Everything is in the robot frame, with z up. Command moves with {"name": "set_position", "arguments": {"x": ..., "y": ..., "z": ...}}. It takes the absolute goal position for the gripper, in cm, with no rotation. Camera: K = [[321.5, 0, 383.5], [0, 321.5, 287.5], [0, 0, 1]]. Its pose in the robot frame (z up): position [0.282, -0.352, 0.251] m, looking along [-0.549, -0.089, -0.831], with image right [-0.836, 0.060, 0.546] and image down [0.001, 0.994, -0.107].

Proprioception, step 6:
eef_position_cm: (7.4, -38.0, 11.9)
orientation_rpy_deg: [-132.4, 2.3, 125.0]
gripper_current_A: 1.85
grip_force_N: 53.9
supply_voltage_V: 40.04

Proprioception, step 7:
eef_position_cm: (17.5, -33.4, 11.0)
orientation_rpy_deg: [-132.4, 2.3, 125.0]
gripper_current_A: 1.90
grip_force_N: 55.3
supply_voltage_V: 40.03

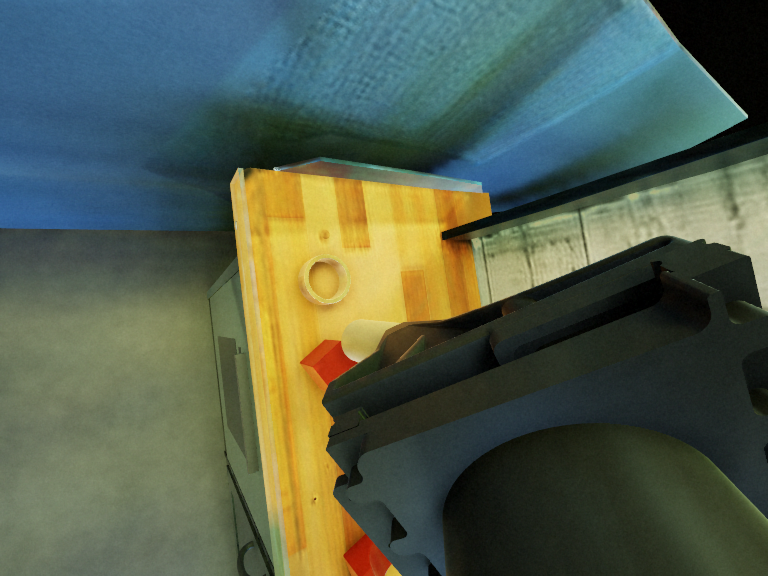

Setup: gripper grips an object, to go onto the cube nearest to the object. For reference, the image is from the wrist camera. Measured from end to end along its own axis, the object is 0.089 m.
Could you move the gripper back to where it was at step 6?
{"name": "set_position", "arguments": {"x": 7.4, "y": -38.0, "z": 11.9}}
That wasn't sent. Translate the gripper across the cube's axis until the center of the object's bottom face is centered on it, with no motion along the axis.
{"name": "set_position", "arguments": {"x": 18.2, "y": -31.4, "z": 11.0}}
